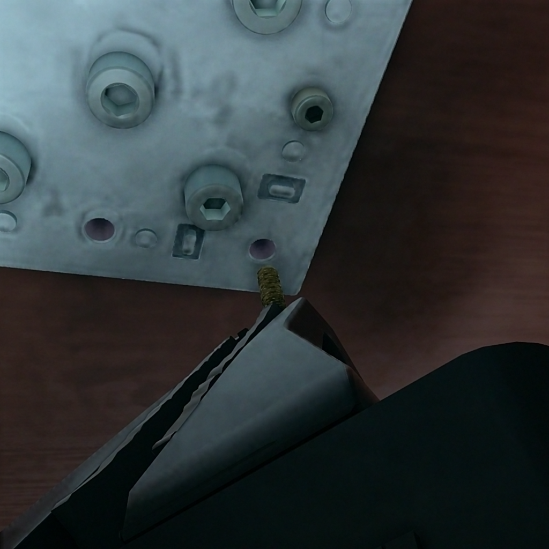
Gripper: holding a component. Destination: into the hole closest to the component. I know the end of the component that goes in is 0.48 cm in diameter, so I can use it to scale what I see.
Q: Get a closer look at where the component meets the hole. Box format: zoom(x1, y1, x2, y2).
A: zoom(210, 160, 360, 310)
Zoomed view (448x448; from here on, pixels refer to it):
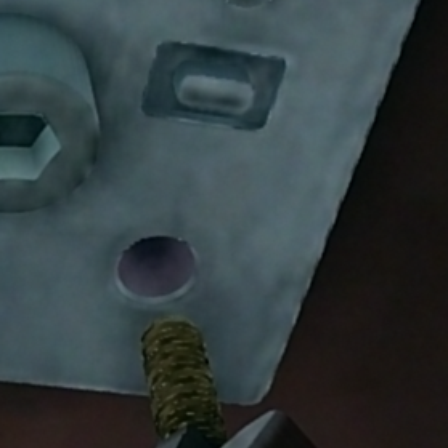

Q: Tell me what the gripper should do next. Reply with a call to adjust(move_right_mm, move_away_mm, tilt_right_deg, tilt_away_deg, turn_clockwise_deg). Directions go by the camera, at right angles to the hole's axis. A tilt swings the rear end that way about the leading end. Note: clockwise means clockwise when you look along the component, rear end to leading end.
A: adjust(0.1, 4.0, 0, 1, 0)

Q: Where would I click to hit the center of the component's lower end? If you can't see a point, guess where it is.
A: [170, 332]

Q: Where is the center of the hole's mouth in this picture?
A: [157, 269]

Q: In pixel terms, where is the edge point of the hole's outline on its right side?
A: [195, 260]

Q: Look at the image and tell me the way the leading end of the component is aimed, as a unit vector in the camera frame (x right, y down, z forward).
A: [-0.15, -0.63, 0.76]

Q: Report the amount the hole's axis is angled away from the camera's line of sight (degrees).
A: 39 deg

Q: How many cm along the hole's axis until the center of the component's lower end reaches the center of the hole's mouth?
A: 1.27 cm

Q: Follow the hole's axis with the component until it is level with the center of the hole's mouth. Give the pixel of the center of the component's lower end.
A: [147, 233]

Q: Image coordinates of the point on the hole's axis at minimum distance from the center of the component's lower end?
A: [180, 369]

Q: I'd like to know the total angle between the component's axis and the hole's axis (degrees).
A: 1 deg
